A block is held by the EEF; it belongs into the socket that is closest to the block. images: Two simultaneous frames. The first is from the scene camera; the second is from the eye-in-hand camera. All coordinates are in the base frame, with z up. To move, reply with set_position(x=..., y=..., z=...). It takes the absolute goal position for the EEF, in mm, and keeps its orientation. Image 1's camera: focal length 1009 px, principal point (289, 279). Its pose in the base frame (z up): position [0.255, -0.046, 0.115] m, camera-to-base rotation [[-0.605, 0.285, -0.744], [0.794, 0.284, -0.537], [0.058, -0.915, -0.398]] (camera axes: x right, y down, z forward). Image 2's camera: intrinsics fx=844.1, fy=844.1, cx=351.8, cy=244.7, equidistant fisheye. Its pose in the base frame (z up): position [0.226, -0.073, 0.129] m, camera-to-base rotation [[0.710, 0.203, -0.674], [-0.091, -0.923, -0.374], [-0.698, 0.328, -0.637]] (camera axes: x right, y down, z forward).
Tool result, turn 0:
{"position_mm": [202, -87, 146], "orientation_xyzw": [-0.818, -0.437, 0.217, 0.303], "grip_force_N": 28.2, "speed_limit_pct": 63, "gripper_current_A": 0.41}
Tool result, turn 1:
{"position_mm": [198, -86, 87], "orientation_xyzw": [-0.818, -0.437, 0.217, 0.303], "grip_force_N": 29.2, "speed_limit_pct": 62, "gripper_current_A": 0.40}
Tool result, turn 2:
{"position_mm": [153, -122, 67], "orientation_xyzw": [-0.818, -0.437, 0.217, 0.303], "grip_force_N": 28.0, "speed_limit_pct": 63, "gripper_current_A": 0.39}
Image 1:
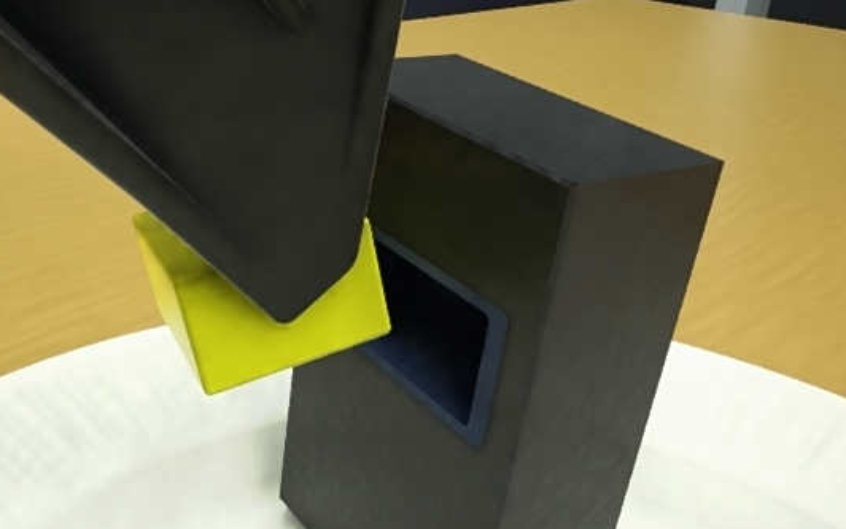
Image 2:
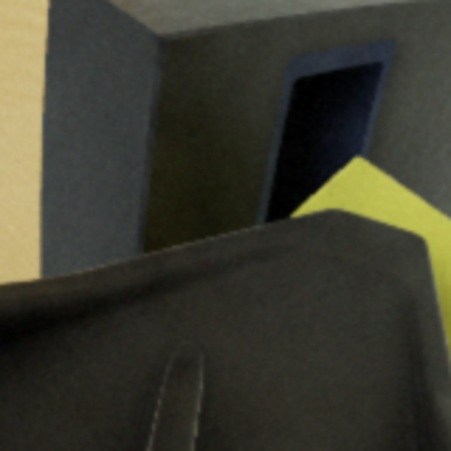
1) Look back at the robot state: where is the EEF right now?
[153, -122, 67]
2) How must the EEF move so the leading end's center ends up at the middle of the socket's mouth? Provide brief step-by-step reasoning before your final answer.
Now at [153, -122, 67]
Move by [-5, 9, -11]
x: 153 - 5 = 148
y: -122 + 9 = -113
z: 67 - 11 = 56
Answer: set_position(x=148, y=-113, z=56)
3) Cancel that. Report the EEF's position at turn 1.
[198, -86, 87]
